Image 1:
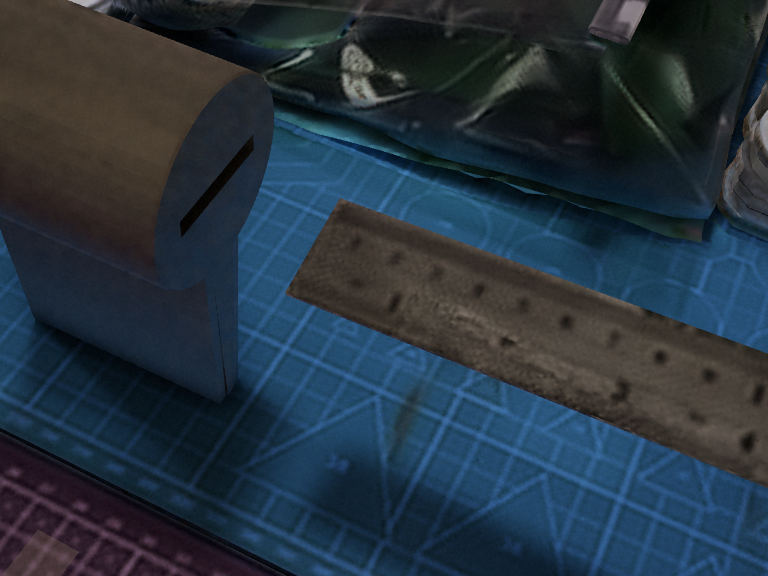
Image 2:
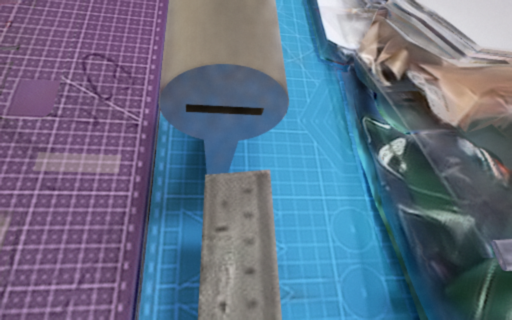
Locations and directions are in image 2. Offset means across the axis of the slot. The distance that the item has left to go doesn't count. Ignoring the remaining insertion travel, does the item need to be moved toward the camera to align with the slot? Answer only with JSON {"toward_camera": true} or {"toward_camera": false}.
{"toward_camera": true}

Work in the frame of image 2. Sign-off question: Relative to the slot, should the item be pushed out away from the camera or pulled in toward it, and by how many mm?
In toward the camera, 15 mm

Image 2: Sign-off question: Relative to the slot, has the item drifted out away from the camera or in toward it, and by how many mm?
Out away from the camera, 15 mm

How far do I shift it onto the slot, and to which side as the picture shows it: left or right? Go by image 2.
4 mm to the left

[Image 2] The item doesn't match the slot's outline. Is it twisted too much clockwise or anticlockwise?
anticlockwise

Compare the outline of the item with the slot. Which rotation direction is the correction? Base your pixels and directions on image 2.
Clockwise

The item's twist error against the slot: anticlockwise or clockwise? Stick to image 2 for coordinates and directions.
The twist error is anticlockwise.

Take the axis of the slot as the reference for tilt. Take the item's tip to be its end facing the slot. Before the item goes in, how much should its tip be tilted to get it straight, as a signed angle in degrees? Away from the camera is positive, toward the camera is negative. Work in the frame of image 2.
-5.1°

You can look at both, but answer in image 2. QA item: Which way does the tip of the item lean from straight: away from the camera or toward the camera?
The tip leans 5.1° away from the camera.

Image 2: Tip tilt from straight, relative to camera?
5.1° away from the camera.
